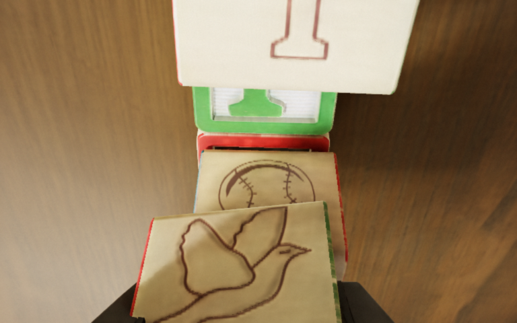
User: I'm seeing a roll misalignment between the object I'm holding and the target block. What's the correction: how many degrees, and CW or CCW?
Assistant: 10° CW

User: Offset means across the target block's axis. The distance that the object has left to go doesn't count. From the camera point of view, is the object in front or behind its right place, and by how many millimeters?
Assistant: Behind, 19.6 mm

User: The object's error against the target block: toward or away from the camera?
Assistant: Away

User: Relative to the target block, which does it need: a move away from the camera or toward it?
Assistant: toward

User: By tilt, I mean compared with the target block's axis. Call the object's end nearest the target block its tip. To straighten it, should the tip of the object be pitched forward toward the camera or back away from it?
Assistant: The tip should be pitched forward toward the camera.

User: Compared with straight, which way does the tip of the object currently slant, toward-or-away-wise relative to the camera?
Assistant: Away from the camera

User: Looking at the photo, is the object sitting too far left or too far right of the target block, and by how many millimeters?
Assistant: Too far left, 2.2 mm
